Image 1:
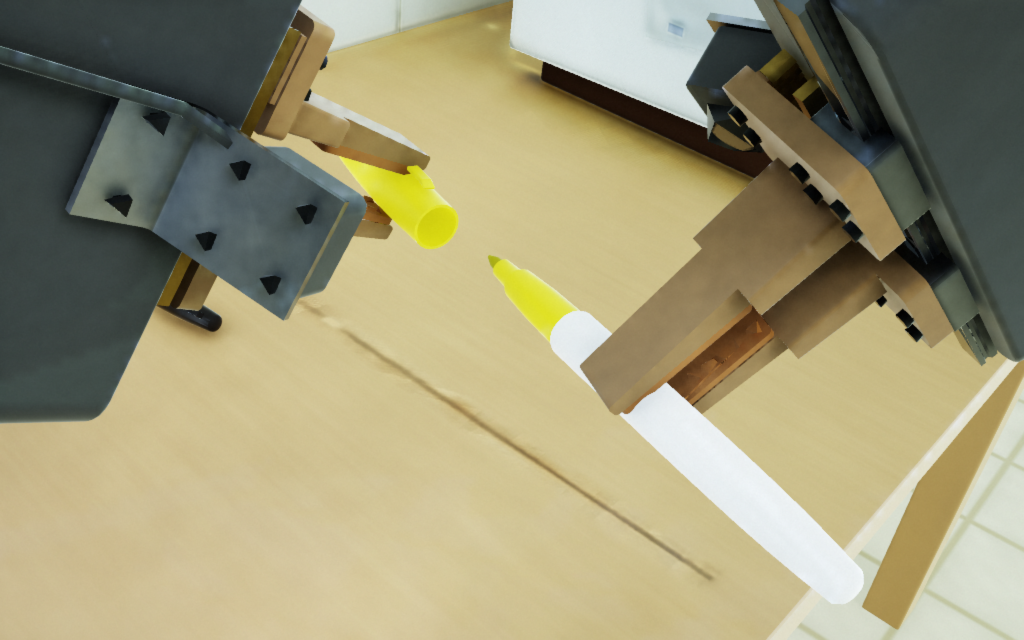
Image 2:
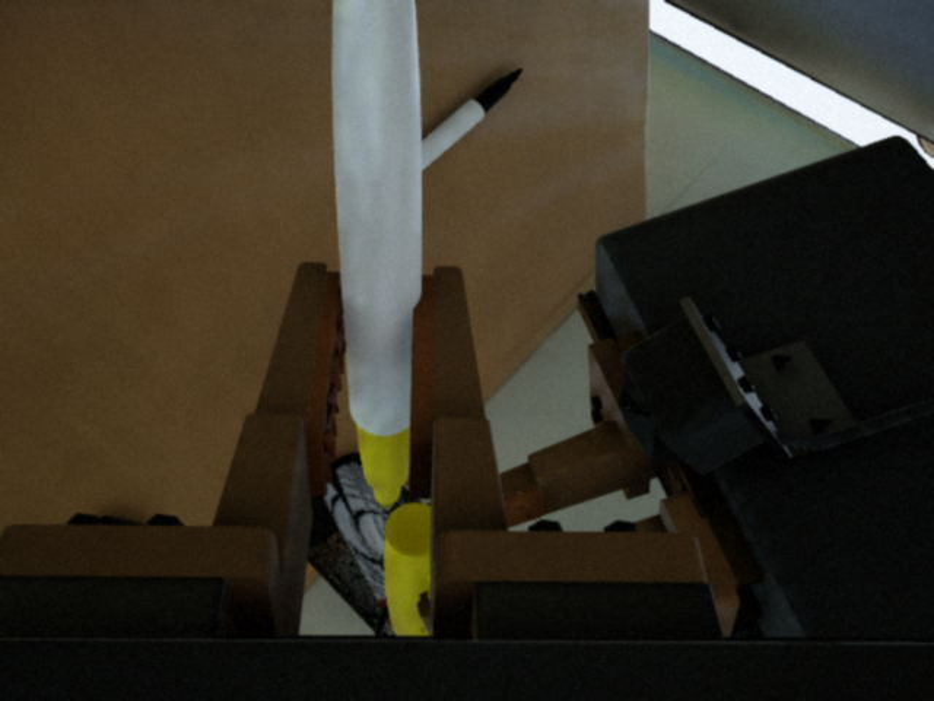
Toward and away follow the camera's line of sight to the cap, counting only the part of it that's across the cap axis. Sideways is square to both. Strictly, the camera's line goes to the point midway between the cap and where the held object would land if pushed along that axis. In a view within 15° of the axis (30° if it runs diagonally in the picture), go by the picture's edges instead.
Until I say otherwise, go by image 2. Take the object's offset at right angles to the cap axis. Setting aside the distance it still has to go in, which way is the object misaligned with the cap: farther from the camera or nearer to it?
Nearer
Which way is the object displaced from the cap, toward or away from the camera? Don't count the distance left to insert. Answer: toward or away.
toward
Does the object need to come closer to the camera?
No.
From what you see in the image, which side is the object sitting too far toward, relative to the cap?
The left
